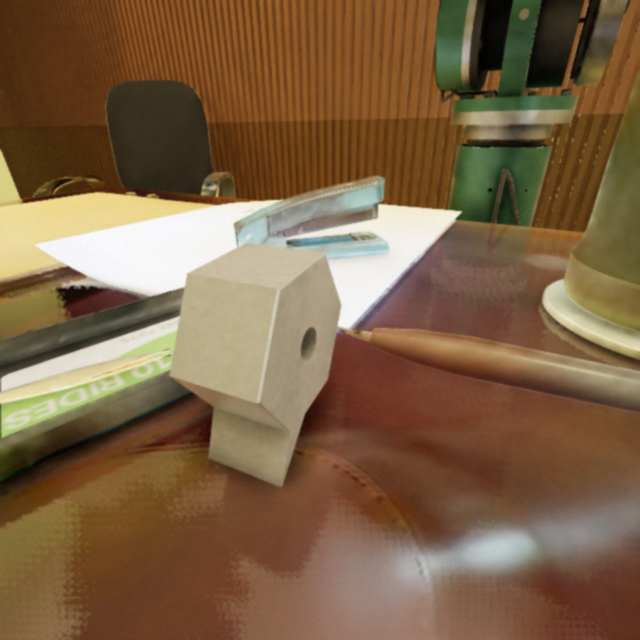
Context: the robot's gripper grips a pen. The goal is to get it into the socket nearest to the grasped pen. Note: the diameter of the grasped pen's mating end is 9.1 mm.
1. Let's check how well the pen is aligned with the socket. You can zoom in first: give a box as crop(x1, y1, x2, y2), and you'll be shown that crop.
crop(260, 230, 440, 410)
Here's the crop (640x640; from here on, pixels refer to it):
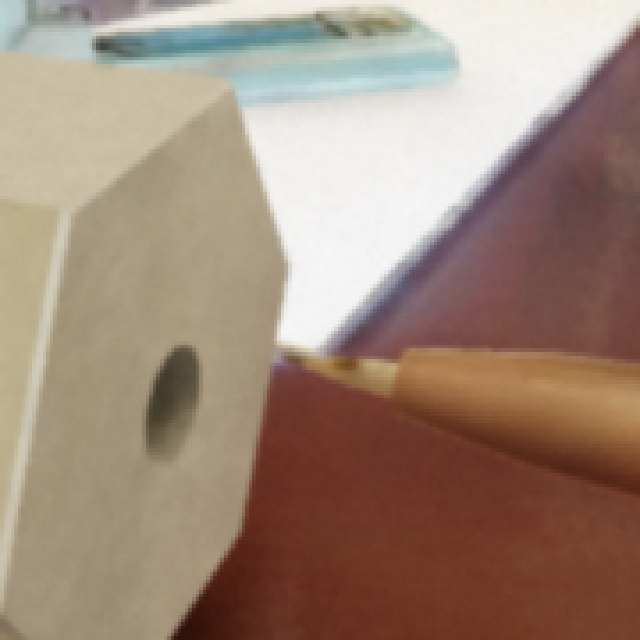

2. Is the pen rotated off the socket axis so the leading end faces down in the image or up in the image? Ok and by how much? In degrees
0 deg

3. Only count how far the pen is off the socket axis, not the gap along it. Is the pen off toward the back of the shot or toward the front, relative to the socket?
Toward the back

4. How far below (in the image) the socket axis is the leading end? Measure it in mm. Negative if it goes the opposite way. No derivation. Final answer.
-5.8

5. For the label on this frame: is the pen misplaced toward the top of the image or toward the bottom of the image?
Top
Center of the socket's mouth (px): [173, 406]
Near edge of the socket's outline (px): [148, 402]
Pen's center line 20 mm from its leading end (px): [547, 411]
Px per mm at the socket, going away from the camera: 4.8
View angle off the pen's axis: 72 deg
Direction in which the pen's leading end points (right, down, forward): [-0.91, -0.18, 0.38]
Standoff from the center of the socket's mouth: 8.0 mm
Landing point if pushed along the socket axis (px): [215, 343]
